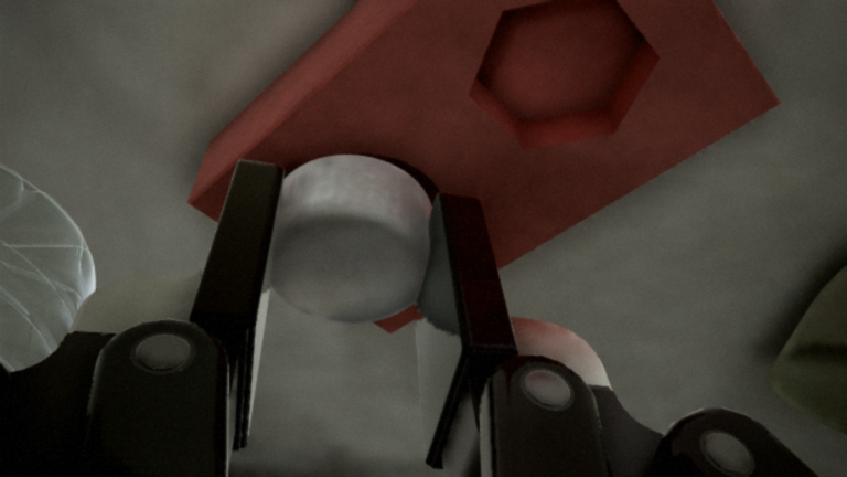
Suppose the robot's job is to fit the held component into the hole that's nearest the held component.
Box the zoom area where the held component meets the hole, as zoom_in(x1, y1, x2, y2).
zoom_in(110, 0, 470, 360)
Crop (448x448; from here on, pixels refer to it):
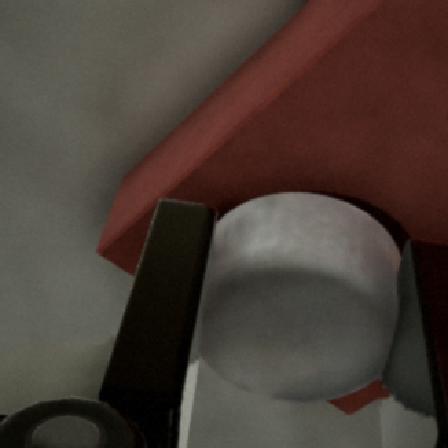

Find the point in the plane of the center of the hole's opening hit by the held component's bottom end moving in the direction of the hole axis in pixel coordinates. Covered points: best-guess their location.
[305, 246]

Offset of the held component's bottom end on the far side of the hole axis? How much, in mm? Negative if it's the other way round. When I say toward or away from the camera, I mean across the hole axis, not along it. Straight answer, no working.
-4

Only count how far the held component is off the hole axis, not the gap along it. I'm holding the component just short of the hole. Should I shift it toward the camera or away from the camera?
I should shift it away from the camera.

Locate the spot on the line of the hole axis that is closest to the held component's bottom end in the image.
[317, 296]

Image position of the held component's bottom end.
[302, 271]

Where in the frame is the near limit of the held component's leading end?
[309, 192]

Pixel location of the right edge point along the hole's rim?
[418, 281]

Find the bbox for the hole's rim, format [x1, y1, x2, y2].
[219, 191, 419, 338]

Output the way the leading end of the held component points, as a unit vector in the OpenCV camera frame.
[0.01, -0.70, 0.72]

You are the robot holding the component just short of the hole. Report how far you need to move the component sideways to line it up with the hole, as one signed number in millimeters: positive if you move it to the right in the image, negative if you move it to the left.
+2 mm

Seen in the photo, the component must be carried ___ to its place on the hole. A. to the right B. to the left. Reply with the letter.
A

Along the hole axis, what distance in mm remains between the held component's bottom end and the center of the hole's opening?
5 mm

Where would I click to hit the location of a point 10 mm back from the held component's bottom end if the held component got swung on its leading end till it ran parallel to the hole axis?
[296, 324]

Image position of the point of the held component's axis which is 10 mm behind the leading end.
[296, 324]

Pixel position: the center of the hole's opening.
[319, 270]
